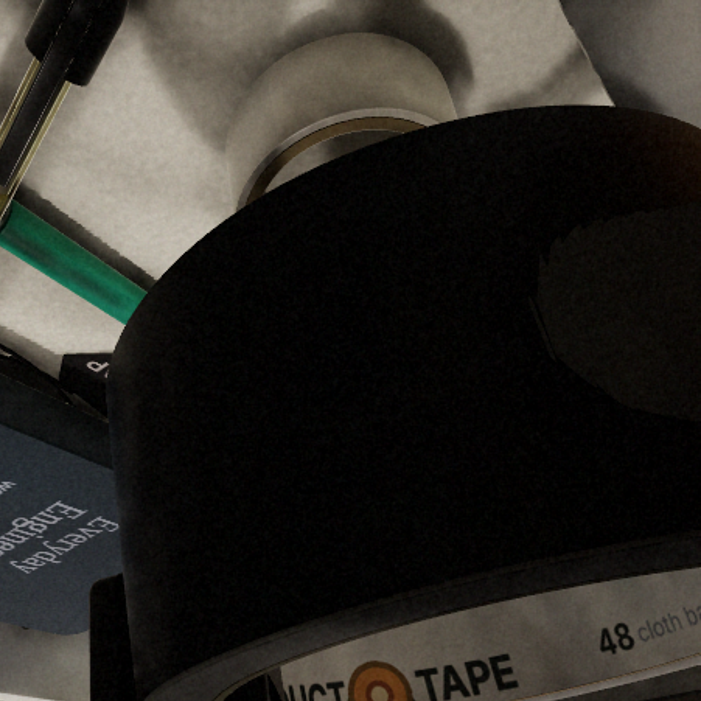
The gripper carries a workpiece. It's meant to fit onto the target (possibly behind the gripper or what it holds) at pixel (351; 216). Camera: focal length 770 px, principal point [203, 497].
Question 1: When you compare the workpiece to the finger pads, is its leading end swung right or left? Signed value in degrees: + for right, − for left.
0
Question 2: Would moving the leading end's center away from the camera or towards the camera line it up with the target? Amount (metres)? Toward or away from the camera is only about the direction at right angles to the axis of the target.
0.013 m away
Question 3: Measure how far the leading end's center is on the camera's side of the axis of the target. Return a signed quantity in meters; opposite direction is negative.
0.013
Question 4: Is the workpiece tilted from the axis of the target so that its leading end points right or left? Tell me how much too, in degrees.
3 deg left
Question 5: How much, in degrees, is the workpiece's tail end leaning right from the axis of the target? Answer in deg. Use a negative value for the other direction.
3
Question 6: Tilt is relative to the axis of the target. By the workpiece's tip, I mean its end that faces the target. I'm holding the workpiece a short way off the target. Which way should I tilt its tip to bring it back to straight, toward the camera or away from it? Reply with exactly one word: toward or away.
away
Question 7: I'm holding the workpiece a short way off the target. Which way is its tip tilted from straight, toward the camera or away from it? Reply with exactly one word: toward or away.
toward
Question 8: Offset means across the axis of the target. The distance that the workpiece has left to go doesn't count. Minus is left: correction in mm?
-4 mm
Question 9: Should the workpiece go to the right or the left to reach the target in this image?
The left
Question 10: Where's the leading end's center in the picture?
[409, 365]
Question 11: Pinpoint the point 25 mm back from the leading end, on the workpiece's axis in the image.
[452, 506]
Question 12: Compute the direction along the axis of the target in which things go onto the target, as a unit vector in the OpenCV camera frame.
[-0.07, -0.89, 0.45]
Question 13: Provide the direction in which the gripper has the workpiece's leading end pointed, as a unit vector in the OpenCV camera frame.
[-0.15, -0.90, 0.40]
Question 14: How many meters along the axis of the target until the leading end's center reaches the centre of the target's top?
0.047 m
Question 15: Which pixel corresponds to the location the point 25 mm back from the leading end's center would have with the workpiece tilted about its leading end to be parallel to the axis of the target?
[442, 504]
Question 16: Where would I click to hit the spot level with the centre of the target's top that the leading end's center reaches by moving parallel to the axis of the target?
[362, 160]
